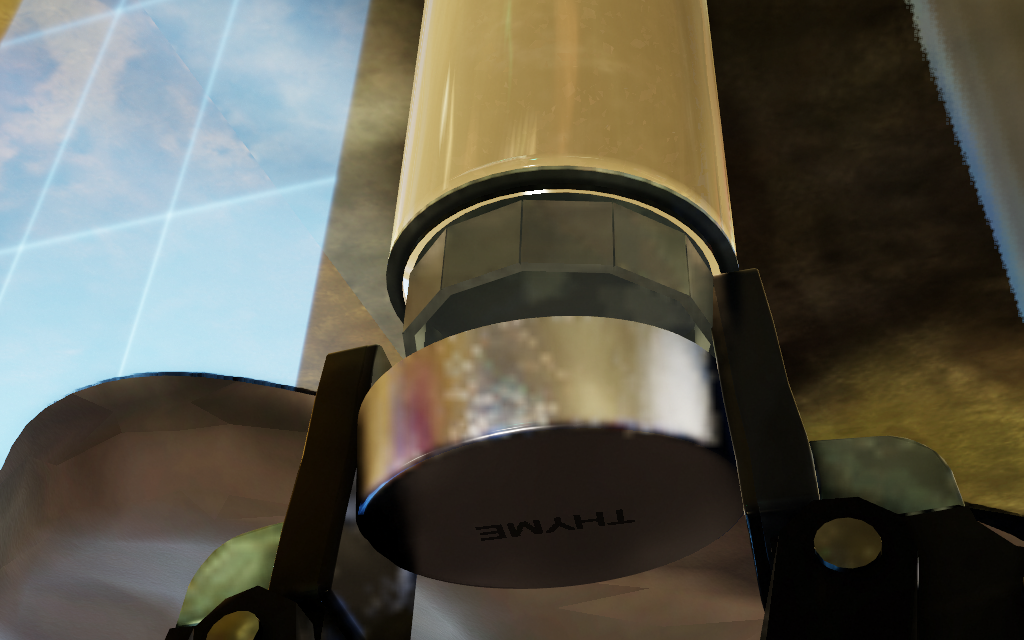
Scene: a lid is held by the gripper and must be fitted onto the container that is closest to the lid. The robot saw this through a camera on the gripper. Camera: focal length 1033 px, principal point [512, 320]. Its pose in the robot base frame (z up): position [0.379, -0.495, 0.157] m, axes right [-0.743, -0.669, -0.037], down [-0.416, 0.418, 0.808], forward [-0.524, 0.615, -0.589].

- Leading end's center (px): [545, 420]
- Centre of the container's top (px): [560, 361]
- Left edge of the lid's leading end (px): [359, 434]
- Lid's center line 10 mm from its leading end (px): [553, 499]
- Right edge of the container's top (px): [721, 364]
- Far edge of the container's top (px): [558, 440]
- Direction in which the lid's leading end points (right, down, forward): [-0.07, -0.82, 0.56]
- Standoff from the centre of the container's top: 6.2 mm
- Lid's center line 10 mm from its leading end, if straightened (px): [544, 498]
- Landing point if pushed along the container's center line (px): [546, 376]
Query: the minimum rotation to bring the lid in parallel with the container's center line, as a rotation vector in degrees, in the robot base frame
[-3, 5, 0]
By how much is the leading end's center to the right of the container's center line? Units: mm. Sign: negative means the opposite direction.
-1.6
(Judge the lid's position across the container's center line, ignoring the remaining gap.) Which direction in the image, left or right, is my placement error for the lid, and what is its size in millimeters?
Left, 1.6 mm
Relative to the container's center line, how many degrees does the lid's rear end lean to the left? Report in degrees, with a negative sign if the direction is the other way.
-6
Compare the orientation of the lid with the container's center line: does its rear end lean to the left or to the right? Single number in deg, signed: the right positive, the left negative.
6
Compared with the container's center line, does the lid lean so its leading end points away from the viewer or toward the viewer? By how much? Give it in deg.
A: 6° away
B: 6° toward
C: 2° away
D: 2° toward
D
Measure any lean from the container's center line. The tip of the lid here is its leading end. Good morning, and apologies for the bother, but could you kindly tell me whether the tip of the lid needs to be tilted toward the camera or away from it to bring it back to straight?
Away
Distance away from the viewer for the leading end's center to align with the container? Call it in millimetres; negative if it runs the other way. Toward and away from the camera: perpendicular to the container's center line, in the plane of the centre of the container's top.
-3.2
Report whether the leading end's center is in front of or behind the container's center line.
Behind
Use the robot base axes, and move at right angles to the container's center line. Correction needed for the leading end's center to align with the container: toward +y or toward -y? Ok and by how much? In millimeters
-y, 3.4 mm
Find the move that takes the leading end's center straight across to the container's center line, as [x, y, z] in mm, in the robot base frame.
[1.0, -3.4, 0.0]
